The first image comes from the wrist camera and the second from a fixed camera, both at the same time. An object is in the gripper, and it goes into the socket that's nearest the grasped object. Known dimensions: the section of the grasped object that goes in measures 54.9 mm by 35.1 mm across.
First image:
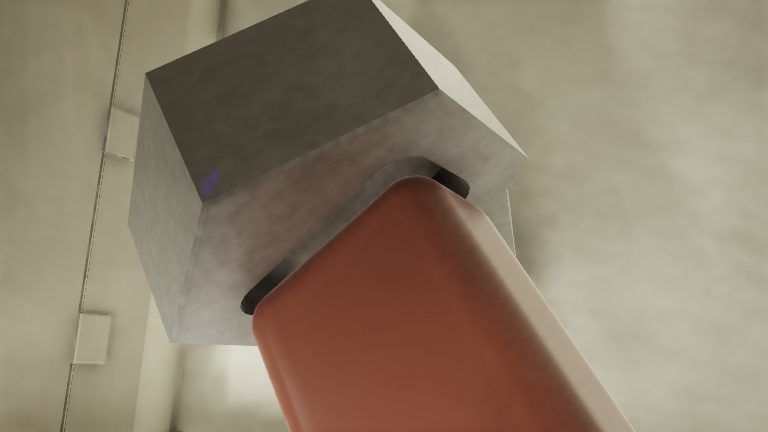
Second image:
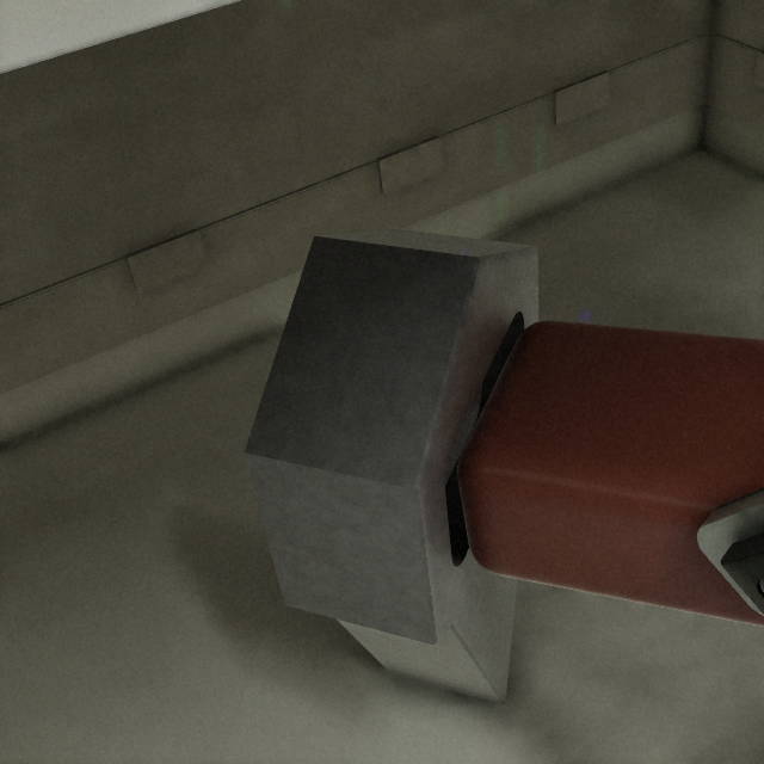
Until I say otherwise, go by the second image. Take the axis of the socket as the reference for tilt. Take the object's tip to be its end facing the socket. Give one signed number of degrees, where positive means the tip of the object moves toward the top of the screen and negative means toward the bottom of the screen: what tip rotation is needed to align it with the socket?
3
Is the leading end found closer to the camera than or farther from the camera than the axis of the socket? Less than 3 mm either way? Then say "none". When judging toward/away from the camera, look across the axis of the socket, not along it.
none
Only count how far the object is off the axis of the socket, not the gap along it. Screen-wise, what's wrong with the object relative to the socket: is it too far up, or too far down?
It's too far down on the screen.
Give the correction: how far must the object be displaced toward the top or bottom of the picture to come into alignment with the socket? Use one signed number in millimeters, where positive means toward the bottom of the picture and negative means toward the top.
-1 mm
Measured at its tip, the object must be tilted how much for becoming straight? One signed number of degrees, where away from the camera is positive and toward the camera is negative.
-3°
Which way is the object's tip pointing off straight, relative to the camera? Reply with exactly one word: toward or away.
away
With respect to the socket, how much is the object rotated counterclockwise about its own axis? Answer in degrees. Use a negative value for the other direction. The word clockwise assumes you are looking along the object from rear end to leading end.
-1
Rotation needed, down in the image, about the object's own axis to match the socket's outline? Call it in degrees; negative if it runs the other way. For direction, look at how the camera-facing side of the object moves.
1
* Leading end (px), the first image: (360, 252)
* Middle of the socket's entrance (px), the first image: (358, 248)
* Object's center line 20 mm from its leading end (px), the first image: (397, 322)
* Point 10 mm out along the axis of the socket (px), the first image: (377, 282)
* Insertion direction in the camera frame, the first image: [-0.46, -0.75, 0.48]
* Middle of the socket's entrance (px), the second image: (490, 435)
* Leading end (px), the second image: (493, 438)
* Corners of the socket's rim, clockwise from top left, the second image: (523, 297), (526, 413), (454, 582), (442, 463)
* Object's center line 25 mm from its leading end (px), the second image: (605, 454)
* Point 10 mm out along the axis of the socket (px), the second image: (534, 443)
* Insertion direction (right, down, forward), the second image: [-0.92, -0.17, 0.35]
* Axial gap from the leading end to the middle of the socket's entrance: 1 mm
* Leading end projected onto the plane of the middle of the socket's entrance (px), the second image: (489, 437)
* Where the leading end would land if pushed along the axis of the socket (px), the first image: (358, 249)
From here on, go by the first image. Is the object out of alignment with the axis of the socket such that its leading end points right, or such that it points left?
Right
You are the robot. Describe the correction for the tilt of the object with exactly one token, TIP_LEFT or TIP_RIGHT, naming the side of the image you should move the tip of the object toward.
TIP_LEFT
